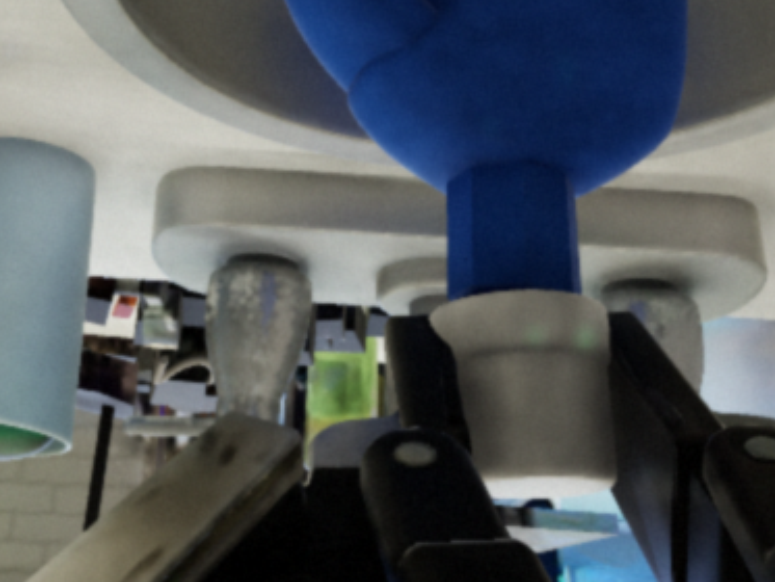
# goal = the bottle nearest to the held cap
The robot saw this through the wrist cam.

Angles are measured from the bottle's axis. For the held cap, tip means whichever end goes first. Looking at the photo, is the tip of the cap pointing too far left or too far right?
It's pointing too far left.
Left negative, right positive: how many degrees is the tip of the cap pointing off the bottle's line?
-4°
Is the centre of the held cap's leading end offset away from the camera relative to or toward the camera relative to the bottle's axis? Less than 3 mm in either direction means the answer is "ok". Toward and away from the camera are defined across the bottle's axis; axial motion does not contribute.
toward
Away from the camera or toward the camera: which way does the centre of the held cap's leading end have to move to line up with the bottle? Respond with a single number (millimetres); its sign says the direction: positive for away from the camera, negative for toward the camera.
5.9
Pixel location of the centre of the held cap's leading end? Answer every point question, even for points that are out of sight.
[516, 315]
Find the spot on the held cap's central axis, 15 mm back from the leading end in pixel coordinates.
[528, 425]
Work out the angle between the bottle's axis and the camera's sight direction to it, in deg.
73
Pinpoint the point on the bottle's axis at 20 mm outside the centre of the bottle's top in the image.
[520, 444]
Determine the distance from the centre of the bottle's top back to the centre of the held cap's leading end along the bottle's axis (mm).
3.6
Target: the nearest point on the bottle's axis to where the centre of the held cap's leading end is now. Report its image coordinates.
[515, 327]
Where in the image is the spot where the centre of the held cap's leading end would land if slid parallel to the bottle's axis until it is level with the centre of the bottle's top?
[515, 291]
